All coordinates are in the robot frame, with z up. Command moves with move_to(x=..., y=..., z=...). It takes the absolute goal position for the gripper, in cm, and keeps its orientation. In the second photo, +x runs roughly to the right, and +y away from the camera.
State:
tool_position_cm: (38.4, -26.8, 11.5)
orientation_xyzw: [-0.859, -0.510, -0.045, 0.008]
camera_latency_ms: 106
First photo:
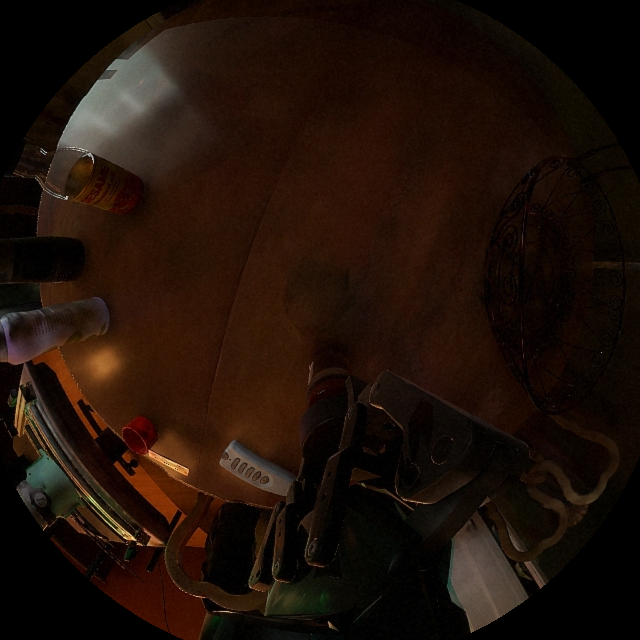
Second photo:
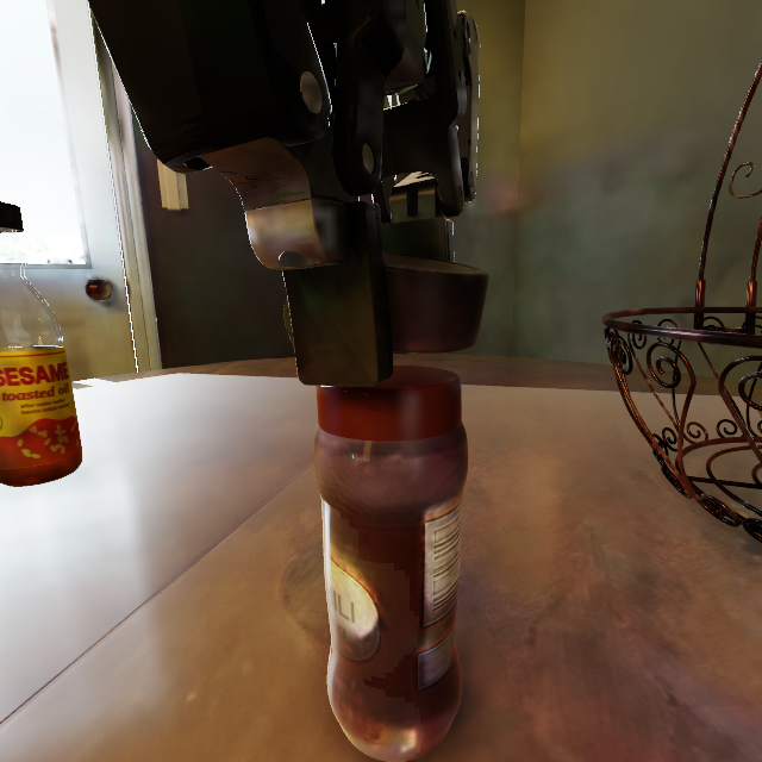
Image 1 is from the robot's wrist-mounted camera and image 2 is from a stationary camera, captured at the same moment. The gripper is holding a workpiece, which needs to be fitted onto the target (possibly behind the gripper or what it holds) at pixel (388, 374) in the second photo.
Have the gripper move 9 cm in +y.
move_to(x=38.4, y=-17.8, z=11.5)
